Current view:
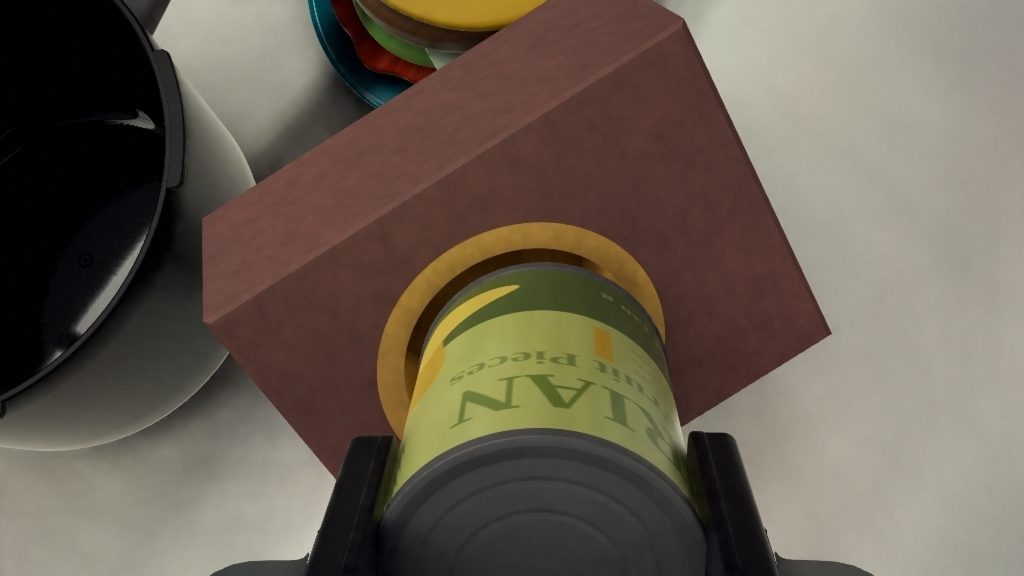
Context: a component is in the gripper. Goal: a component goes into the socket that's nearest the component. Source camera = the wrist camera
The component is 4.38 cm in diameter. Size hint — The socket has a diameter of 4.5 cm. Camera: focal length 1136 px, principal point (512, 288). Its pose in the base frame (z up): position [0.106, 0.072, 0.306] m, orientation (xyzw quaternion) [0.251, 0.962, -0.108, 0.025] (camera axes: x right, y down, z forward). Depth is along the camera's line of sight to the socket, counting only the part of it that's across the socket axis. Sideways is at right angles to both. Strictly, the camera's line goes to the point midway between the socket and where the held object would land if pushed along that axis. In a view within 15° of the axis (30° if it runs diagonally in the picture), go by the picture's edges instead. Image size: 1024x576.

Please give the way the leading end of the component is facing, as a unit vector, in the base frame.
[-0.21, -0.50, -0.84]
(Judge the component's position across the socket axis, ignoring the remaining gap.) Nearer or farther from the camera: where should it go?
farther
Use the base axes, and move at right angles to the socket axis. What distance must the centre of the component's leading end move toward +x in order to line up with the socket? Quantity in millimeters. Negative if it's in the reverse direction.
1
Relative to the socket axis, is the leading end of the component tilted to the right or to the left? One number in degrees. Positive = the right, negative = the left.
12.3
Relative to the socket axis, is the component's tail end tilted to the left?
Yes
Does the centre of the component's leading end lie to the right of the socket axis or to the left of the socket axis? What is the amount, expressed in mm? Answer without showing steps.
1 mm right
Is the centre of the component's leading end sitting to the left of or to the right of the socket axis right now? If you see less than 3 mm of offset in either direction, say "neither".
neither
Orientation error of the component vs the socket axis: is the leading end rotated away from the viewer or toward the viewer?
Away
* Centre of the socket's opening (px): (525, 360)
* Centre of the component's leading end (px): (543, 379)
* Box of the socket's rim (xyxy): [404, 249, 640, 463]
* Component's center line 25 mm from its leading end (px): (542, 449)
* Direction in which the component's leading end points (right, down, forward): [0.03, -0.36, 0.93]
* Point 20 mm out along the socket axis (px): (554, 416)
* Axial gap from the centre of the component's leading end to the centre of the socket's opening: 11 mm
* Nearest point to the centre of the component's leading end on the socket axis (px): (541, 391)
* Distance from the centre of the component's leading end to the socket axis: 2 mm
